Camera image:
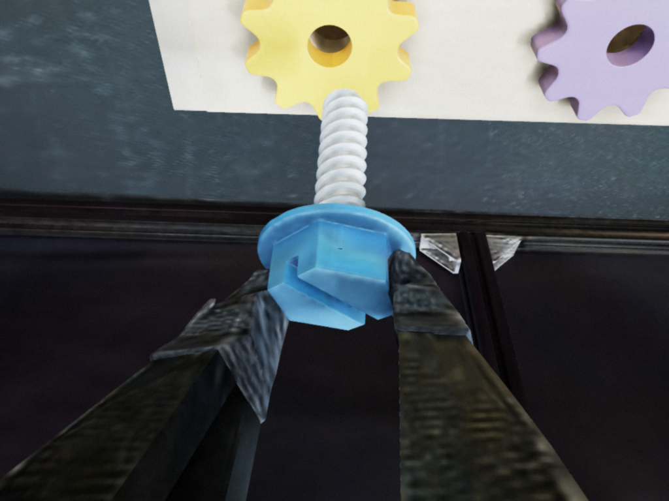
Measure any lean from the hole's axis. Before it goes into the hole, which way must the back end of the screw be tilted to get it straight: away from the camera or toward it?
The back end must be tilted 8.7° toward the camera.

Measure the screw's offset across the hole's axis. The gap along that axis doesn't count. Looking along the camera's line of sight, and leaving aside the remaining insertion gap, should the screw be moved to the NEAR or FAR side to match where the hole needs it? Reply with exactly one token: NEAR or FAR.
NEAR

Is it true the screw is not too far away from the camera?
No

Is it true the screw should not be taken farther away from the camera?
Yes

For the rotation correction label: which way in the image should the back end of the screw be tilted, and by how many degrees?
Right, 2.3°

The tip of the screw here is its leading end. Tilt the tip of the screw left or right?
Left

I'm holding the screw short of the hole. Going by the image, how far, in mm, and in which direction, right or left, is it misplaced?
4 mm, right
